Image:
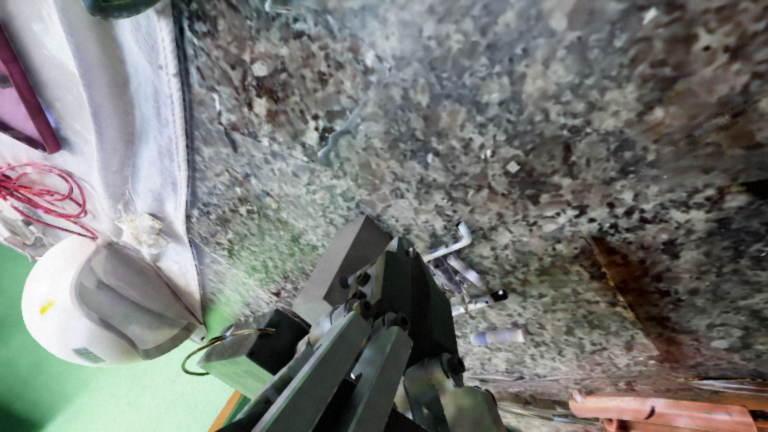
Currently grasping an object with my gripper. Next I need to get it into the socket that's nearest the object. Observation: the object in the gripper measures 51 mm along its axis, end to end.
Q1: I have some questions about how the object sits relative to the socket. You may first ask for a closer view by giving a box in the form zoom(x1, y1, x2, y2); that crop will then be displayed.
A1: zoom(310, 230, 410, 330)
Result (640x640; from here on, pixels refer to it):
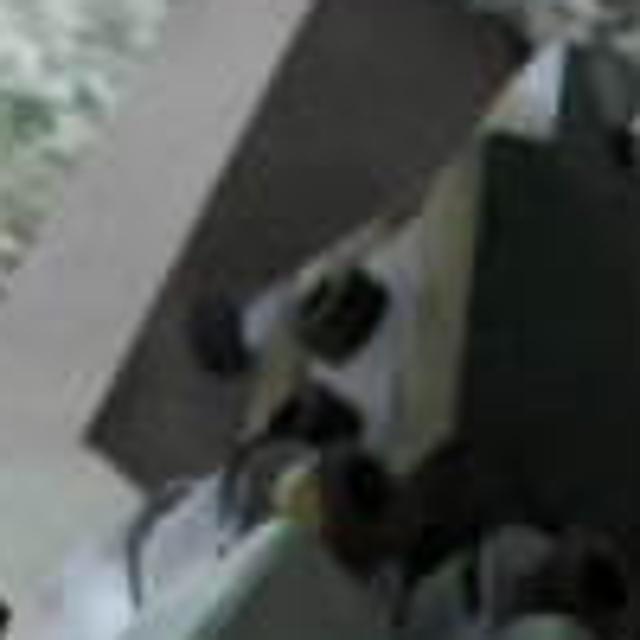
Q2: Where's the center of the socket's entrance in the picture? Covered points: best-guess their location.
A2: (223, 335)
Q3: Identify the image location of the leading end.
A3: (270, 336)
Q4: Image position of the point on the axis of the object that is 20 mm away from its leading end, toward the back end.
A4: (403, 249)
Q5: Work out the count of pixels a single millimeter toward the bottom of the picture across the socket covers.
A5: 11.0
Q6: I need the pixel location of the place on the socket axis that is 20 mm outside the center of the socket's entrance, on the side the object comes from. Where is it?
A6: (373, 284)
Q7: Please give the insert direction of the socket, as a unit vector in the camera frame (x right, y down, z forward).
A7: [-0.72, 0.36, 0.59]
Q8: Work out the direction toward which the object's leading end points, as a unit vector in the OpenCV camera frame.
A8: [-0.63, 0.51, 0.58]
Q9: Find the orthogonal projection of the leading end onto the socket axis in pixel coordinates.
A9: (248, 327)
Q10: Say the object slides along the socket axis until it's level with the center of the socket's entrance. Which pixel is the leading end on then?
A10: (246, 344)
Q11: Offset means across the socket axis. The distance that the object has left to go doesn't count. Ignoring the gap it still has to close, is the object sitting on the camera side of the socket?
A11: No
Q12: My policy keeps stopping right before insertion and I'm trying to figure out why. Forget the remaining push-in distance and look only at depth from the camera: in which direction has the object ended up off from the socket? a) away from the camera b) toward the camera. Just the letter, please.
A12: a
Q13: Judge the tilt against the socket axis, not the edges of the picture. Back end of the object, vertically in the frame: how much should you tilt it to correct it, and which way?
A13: 10°, down
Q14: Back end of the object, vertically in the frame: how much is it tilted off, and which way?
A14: 10°, up
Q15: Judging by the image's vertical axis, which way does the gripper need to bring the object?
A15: Up
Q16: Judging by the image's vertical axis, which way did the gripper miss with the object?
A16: Down
